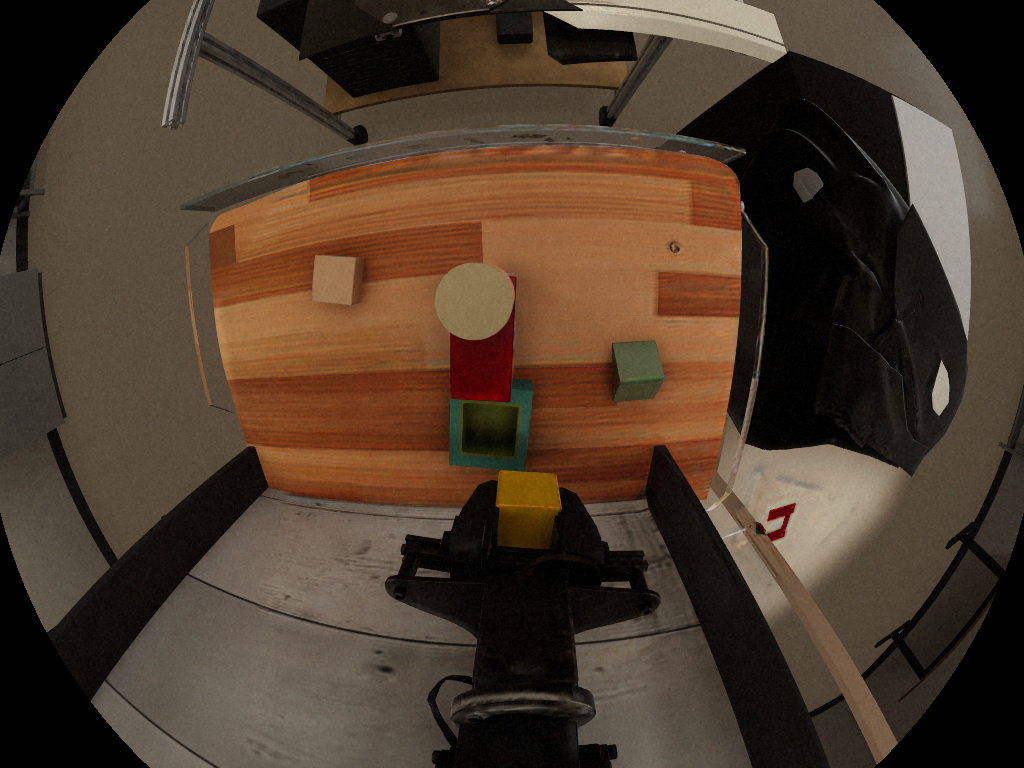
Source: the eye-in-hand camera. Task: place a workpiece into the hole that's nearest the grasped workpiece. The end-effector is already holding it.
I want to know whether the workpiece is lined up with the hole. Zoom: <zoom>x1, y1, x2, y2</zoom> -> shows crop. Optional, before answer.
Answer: <zoom>410, 400, 610, 600</zoom>
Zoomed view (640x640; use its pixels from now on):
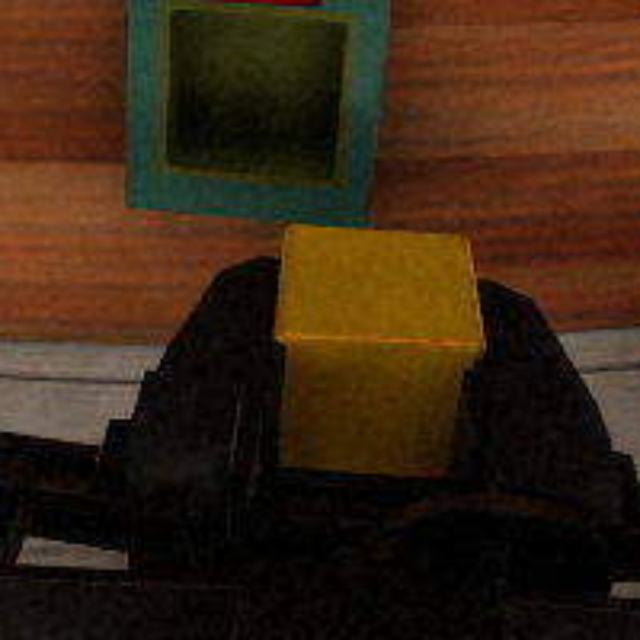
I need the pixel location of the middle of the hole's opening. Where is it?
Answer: (254, 97)
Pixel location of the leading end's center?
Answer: (369, 303)
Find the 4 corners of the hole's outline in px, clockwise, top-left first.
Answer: (170, 8), (348, 22), (334, 181), (166, 166)
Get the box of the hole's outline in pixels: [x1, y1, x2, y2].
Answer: [166, 8, 348, 181]
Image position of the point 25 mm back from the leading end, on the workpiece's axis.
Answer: (371, 403)
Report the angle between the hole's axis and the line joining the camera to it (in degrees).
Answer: 26°
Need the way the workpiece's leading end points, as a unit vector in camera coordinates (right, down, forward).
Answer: [0.02, -0.32, 0.95]
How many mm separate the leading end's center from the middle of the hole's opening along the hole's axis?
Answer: 45.2 mm
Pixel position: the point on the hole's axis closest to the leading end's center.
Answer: (231, 221)
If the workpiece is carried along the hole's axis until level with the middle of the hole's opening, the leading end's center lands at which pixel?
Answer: (368, 169)
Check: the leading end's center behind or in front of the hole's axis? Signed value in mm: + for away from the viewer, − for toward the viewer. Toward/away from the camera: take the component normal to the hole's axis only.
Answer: 13.7
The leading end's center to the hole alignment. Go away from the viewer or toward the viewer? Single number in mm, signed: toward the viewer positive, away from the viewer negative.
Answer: 13.7
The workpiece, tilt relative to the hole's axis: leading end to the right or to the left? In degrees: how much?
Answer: 0°
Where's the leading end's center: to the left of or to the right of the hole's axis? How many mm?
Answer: Right, 23.0 mm
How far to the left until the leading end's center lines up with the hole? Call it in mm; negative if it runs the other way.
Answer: 23.0
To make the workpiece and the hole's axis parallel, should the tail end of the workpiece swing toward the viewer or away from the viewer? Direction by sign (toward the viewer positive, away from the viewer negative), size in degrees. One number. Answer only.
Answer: 1
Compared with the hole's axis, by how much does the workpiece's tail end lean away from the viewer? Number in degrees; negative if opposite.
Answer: 1
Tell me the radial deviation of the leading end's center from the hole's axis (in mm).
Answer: 26.8 mm
